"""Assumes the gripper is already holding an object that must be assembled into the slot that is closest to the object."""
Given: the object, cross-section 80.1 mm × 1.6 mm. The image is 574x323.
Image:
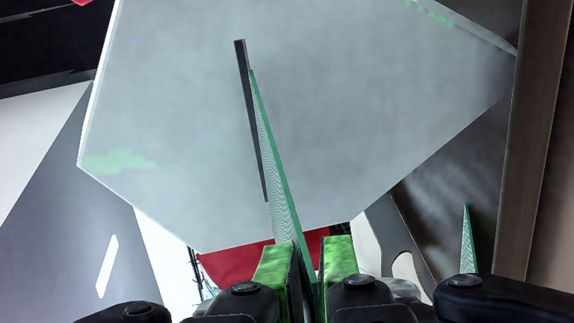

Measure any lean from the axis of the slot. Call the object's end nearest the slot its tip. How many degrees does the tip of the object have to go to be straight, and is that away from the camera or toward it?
5.2°, toward the camera
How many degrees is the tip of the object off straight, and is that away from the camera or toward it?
5.2°, away from the camera
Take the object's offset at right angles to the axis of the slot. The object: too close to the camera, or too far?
Too far
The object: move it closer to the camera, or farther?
Closer
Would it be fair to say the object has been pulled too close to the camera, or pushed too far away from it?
pushed
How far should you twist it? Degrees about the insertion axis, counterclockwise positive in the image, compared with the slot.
+2.0
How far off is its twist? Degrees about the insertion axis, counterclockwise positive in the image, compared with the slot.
-2.0
